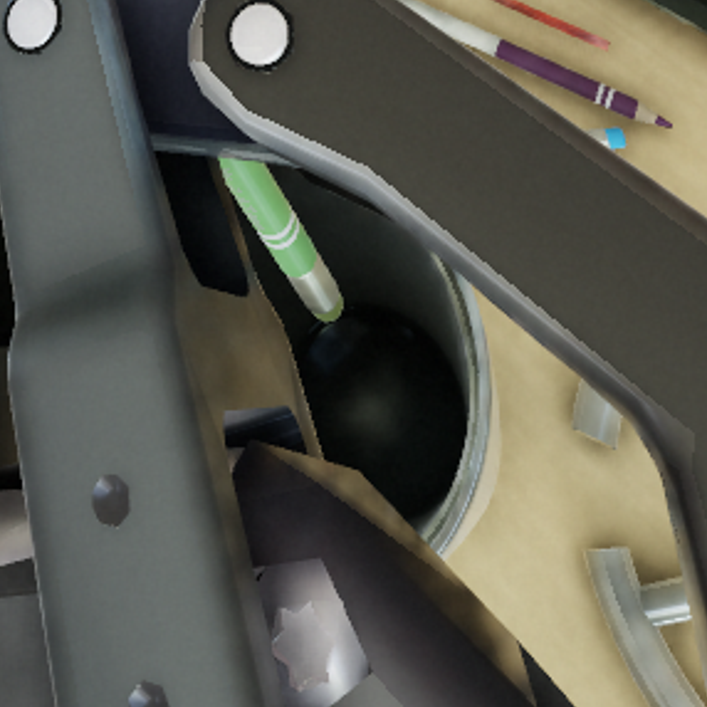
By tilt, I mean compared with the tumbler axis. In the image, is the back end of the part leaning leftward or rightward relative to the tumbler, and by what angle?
Leftward, 5°

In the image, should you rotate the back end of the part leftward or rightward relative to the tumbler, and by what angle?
Rightward, 5°

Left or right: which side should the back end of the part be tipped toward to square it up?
Right

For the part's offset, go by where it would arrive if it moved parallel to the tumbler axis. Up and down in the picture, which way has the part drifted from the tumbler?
Up

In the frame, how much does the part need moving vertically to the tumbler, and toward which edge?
4.3 mm, toward the bottom edge

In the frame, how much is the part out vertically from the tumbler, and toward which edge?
4.3 mm, toward the top edge

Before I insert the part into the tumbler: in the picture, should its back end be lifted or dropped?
Dropped

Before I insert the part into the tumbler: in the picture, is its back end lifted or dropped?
Lifted

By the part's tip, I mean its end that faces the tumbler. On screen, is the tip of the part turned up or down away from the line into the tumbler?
down

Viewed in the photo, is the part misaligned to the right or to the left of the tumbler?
Right

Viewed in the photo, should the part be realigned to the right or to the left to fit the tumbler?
Left

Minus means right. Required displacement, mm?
13.2 mm
